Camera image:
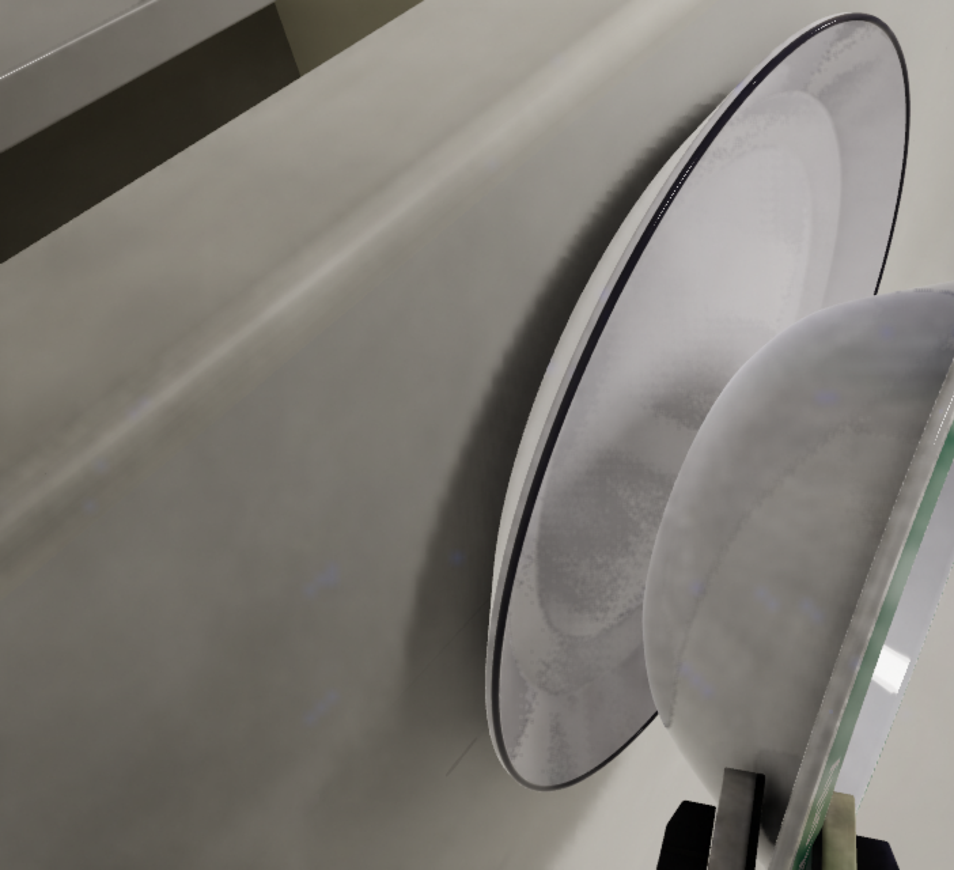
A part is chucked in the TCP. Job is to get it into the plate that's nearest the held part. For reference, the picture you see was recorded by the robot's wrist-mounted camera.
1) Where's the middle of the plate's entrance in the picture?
(745, 428)
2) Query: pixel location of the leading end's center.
(724, 505)
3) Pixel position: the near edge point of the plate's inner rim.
(599, 334)
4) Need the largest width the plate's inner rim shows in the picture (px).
830
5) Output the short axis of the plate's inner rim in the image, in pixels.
245
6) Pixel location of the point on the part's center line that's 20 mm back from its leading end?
(810, 539)
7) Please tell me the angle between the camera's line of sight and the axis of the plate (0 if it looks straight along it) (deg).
74
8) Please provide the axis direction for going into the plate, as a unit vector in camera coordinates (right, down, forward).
[-0.86, -0.40, 0.31]
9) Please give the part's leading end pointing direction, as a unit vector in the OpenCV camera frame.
[-0.89, -0.32, 0.33]
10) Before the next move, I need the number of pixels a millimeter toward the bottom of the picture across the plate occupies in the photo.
4.0
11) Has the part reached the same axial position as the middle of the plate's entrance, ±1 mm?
no
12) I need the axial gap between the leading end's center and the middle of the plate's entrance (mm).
12.1
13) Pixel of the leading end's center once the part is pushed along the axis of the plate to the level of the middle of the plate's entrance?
(676, 482)
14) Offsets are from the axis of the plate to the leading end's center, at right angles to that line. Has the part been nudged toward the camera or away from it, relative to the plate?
Toward it
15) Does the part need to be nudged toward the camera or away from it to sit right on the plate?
Away from it
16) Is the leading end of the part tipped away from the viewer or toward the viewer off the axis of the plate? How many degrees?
1° away
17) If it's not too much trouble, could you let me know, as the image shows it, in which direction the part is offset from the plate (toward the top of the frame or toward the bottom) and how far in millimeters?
Toward the bottom of the frame, 18.3 mm
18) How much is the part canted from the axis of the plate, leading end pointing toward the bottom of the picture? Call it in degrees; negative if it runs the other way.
4
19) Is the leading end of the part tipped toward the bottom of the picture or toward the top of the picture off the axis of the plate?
down
